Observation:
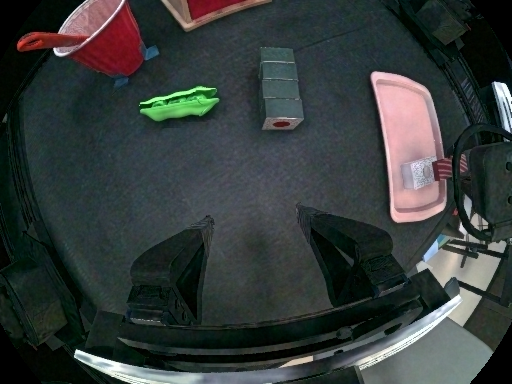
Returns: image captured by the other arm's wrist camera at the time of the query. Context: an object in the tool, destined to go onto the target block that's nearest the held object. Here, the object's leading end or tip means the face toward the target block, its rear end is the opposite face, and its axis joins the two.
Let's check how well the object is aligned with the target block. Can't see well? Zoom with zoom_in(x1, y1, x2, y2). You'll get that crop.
zoom_in(390, 120, 490, 220)
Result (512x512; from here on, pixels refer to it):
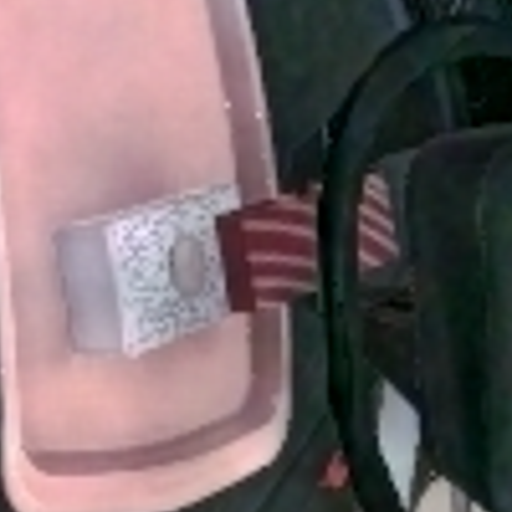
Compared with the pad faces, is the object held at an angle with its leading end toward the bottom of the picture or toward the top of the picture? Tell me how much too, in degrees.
Unclear from this view: probably between 32 degrees up and 13 degrees down. A closer look or another angle would help.
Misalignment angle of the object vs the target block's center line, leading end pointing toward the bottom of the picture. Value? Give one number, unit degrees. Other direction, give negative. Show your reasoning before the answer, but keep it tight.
Leading end at (298, 237)
10 mm back along its center line: (324, 236)
If it were straight, that would be at (326, 235)
The difference has a component of 0.7 px toward the bottom of the picture
At about 3.91 px/mm, that's 0.7 / 3.91 = 0.2 mm
Its rear end leans asin(0.2 / 10) = 1° that way, so its leading end points toward the top of the picture
Answer: -1
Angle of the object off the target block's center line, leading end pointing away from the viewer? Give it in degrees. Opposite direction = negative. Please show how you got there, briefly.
If it were straight, the object would be seen about 60° from end-on
It's seen about 53° from end-on
Its rear end leans 60 - 53 = 7° toward the viewer, so its leading end points away from the viewer
Answer: +7
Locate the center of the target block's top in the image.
(191, 265)
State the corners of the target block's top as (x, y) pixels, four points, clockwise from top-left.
(107, 221), (239, 182), (259, 304), (131, 361)
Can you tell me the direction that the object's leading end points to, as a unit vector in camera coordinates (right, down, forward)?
[0.05, -0.05, 1.00]
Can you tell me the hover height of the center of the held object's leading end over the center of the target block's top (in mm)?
31.7
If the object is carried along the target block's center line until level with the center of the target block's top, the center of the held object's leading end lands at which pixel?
(215, 246)
